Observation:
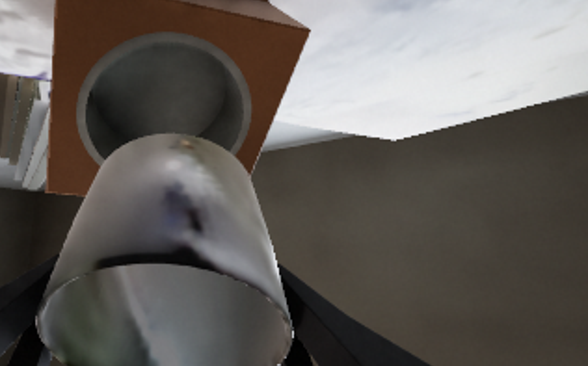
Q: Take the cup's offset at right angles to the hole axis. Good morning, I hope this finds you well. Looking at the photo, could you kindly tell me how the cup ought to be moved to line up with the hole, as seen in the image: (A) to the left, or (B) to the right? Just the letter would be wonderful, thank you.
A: B
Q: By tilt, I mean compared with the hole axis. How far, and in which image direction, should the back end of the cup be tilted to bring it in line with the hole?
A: 9° to the right
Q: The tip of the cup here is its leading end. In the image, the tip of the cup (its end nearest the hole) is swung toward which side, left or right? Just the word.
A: right
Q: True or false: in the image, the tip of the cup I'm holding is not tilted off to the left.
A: True
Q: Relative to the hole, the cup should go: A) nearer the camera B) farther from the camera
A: A
